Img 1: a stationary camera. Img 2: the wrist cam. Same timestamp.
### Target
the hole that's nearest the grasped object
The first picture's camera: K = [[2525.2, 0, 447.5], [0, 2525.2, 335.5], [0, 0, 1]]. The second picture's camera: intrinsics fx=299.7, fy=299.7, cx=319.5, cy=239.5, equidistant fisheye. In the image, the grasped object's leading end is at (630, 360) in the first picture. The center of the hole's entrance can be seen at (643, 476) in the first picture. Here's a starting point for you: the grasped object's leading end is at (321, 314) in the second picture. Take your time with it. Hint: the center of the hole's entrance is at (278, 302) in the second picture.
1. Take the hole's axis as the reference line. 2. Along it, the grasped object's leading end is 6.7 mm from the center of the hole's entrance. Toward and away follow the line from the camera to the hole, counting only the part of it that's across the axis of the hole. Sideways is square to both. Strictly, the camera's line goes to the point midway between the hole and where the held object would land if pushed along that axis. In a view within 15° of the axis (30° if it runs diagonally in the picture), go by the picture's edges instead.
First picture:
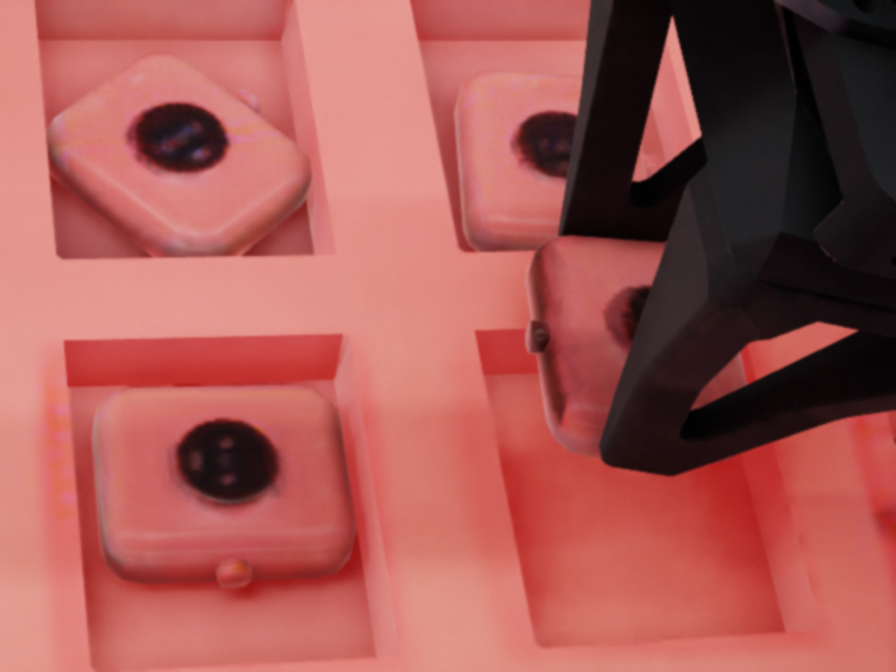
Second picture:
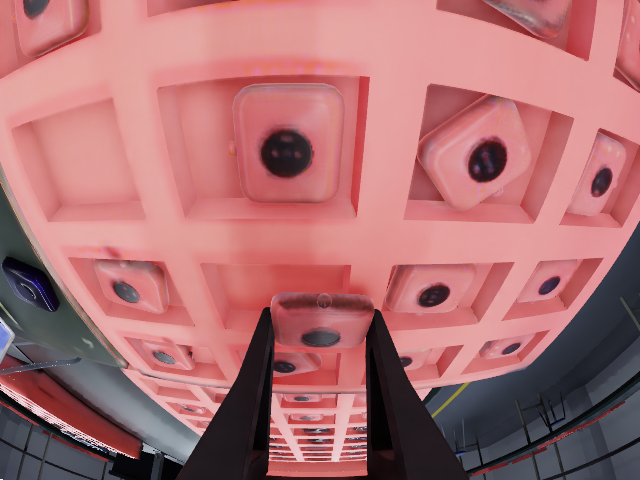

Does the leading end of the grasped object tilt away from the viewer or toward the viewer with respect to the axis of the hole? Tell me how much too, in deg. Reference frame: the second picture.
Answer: Toward, 5 deg
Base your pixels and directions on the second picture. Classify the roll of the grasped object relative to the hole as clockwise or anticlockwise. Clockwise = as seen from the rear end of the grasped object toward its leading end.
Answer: Clockwise
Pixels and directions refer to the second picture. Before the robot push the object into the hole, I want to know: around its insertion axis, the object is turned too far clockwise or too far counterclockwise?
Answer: Too far clockwise
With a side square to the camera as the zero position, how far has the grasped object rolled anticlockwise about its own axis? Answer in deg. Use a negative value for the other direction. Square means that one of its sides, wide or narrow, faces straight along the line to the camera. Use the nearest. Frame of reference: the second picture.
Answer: -4
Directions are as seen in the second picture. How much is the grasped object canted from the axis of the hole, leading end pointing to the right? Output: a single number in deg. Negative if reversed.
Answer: 0
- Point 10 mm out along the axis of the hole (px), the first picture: (658, 443)
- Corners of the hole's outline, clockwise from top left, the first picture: (472, 328), (741, 322), (824, 633), (534, 649)
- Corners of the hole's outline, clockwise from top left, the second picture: (199, 262), (353, 263), (343, 331), (223, 329)
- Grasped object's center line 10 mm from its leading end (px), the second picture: (321, 335)
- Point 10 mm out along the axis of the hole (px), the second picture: (276, 320)
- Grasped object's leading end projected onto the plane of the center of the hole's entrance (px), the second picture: (320, 302)
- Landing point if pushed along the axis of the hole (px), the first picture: (621, 383)
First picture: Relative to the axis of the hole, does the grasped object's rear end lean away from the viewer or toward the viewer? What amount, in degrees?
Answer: Away, 2 deg
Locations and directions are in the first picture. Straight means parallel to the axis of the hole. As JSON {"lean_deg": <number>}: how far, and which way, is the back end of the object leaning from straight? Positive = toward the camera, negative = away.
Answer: {"lean_deg": -2}
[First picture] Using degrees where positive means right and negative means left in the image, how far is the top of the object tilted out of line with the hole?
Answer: 4°
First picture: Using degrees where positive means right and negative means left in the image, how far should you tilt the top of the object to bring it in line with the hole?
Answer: -4°
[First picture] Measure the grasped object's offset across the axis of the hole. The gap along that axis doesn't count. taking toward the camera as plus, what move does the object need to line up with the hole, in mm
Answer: +16.2 mm
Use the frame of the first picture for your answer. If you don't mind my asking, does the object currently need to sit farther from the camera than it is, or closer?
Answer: closer
